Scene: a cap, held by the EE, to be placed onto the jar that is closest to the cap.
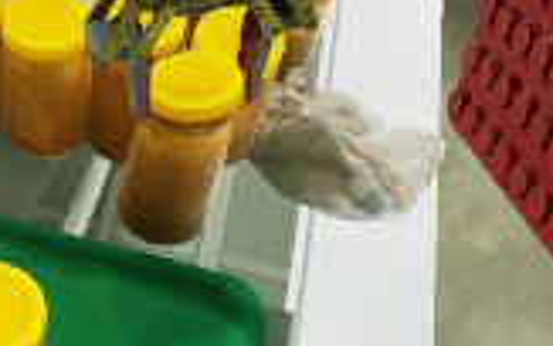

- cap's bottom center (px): [193, 92]
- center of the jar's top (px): [191, 99]
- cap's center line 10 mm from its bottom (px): [193, 79]
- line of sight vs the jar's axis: 45°
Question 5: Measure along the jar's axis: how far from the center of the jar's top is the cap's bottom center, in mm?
Can't tell exactly at this size: about 5 to 64 mm. A closer look would settle it.
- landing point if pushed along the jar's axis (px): [189, 107]
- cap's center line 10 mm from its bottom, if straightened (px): [196, 81]
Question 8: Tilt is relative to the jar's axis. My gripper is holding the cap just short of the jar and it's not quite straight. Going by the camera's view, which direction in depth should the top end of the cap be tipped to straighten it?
Toward the camera
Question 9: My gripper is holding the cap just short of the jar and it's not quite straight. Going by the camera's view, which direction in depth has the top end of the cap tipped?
Away from the camera
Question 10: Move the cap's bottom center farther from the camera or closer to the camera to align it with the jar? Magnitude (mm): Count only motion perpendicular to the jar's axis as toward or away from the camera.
Unclear from this view: somewhere between 1.0 mm farther and 14.0 mm farther. A closer look or another angle would help.
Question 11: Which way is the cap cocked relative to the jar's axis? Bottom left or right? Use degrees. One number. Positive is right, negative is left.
12
